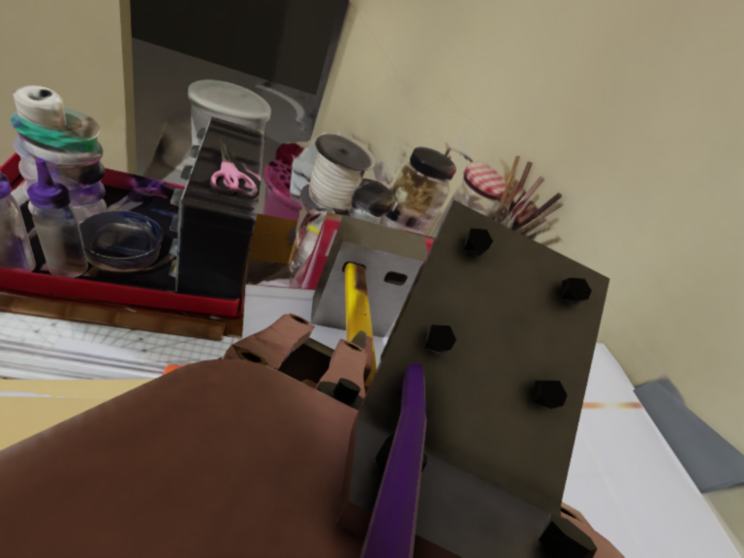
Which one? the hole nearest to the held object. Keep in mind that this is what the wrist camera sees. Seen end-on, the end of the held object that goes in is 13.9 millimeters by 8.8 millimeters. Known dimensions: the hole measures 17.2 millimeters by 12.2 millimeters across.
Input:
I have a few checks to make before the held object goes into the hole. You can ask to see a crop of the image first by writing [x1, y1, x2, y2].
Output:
[290, 210, 420, 340]
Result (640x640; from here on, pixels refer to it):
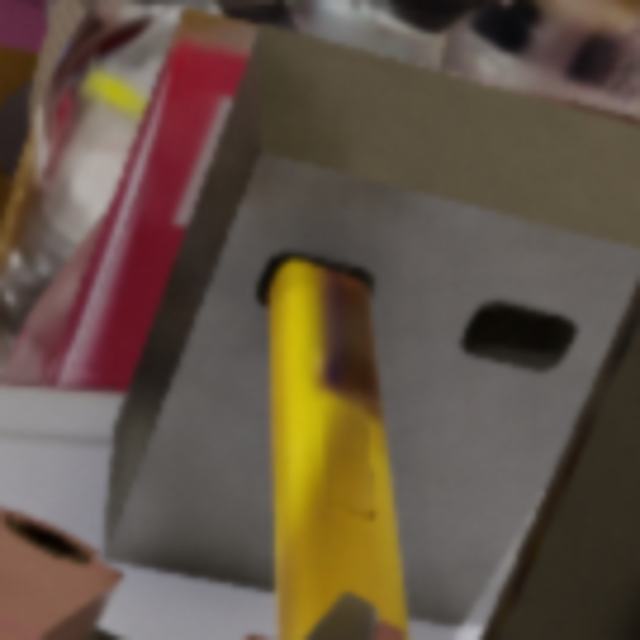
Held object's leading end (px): [318, 288]
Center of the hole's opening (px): [315, 288]
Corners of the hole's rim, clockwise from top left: [273, 246], [382, 273], [355, 329], [249, 304]
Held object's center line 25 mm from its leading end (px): [325, 382]
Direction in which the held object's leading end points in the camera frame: [-0.07, -0.52, 0.85]
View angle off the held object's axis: 30 degrees
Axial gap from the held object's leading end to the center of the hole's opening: 9.4 mm
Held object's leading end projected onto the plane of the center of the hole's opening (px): [317, 245]
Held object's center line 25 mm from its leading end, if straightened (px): [320, 413]
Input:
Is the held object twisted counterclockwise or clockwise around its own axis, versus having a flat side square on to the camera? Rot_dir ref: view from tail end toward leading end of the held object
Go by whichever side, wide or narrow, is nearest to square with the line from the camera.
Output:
Clockwise
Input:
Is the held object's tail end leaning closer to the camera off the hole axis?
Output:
Yes
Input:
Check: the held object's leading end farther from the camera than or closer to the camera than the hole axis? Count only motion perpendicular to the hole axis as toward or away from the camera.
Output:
Closer
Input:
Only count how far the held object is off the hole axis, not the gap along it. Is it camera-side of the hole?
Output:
Yes.
